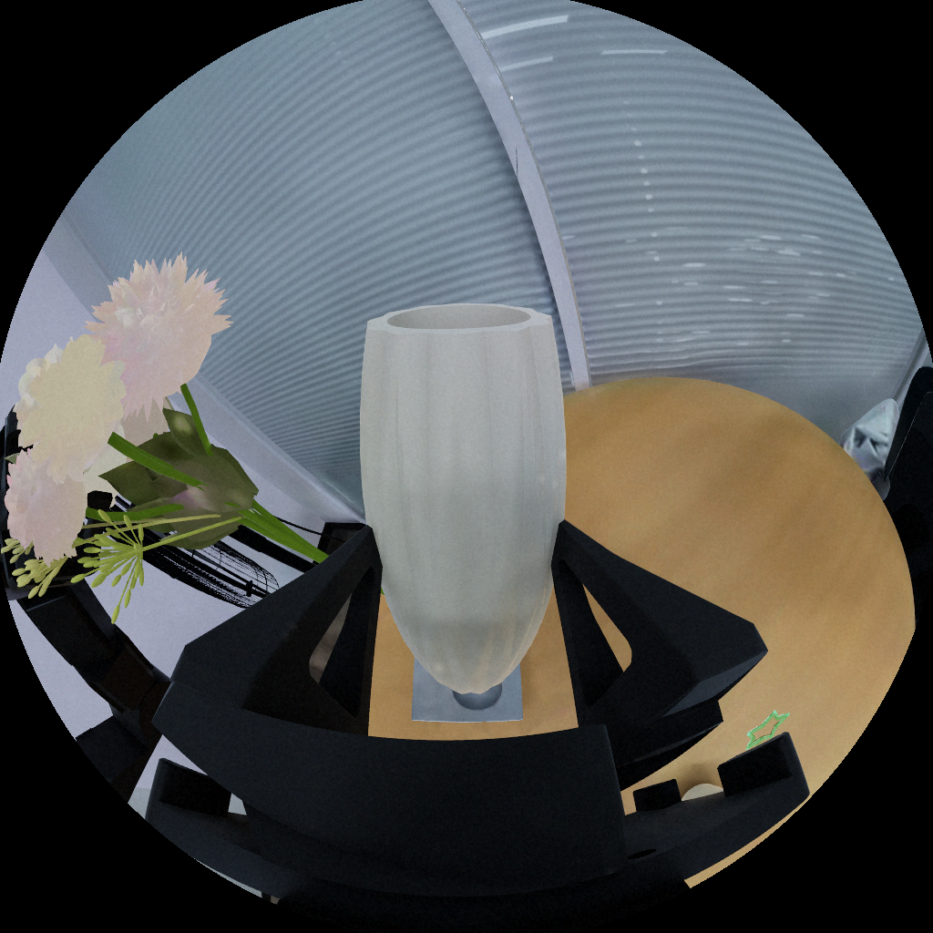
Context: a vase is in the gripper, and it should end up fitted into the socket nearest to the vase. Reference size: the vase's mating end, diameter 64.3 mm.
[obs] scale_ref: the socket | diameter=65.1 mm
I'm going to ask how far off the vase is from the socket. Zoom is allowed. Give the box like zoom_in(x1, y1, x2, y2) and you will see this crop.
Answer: zoom_in(290, 340, 710, 760)
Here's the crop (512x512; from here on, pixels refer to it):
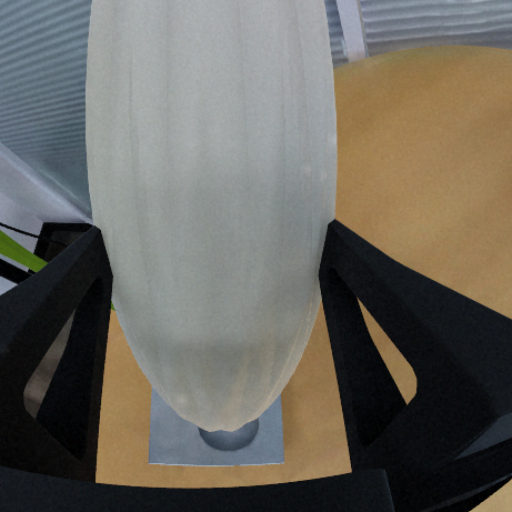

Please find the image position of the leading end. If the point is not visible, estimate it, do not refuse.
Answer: (220, 393)

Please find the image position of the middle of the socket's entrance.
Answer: (228, 420)

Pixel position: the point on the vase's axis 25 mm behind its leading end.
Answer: (220, 377)

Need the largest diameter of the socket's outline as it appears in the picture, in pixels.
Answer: 67

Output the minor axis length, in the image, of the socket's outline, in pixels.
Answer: 62

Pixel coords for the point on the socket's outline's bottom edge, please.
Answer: (228, 451)

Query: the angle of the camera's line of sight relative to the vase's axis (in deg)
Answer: 20

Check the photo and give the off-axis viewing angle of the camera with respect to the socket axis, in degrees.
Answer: 5

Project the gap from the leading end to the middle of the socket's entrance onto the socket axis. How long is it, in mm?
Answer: Unclear from nearly end-on: roughly 152 to 195 mm. A look from the side would settle it.

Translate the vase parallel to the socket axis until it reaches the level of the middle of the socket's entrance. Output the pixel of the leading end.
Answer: (223, 420)

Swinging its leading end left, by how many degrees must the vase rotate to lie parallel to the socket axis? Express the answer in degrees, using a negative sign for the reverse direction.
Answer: 0

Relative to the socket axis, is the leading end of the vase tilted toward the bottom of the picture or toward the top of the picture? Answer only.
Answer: down

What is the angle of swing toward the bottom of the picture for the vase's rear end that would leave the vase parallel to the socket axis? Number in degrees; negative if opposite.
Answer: 11
